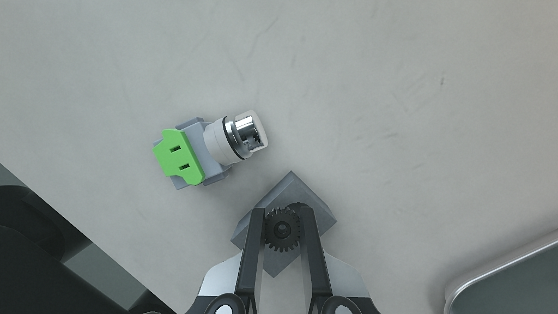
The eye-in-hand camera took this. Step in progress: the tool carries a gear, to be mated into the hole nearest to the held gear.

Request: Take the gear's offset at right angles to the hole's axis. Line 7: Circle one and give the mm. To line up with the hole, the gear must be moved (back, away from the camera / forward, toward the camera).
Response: Back, away from the camera, 3.8 mm

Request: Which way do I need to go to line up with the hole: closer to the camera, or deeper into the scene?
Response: Deeper into the scene.

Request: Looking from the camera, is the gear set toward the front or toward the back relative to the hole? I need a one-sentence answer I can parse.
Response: It is set toward the front.

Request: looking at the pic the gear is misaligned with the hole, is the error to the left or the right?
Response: to the left

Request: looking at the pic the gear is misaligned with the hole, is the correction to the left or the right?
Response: to the right

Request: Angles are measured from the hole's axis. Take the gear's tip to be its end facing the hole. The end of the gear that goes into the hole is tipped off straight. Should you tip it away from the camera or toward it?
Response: toward
